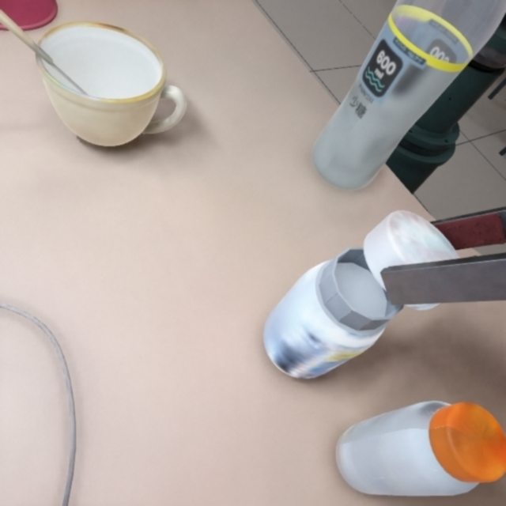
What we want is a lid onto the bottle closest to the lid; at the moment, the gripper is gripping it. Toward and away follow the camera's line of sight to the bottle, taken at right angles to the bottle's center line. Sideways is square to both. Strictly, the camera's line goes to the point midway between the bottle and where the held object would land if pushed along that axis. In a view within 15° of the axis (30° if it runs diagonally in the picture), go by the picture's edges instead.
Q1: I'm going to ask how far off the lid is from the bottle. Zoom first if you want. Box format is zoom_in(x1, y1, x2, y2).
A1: zoom_in(280, 180, 480, 380)
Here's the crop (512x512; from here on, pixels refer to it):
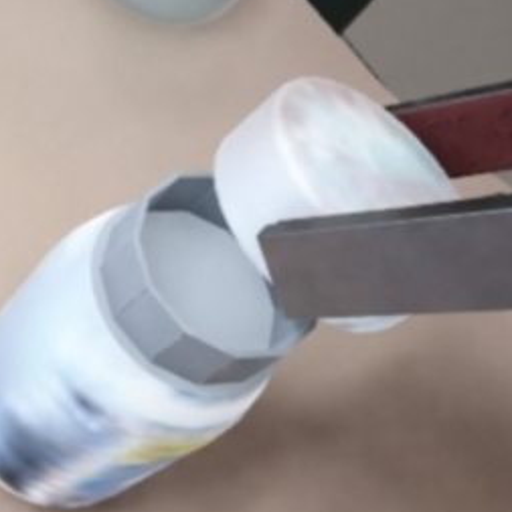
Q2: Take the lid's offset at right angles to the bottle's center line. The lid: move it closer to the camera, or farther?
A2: Closer
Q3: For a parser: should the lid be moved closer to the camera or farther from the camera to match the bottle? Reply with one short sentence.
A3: It should be moved closer to the camera.
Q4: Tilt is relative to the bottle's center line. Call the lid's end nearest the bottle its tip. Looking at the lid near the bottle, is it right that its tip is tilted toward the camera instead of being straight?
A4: Yes
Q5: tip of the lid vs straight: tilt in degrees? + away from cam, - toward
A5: -12°
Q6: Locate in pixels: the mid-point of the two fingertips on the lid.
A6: (330, 204)
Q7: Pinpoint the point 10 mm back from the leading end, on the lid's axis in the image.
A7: (342, 200)
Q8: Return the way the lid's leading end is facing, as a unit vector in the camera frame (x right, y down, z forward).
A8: [-0.46, 0.56, 0.69]
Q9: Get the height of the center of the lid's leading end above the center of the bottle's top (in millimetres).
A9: 10.1 mm
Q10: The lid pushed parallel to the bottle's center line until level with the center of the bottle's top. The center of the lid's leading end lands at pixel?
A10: (281, 248)
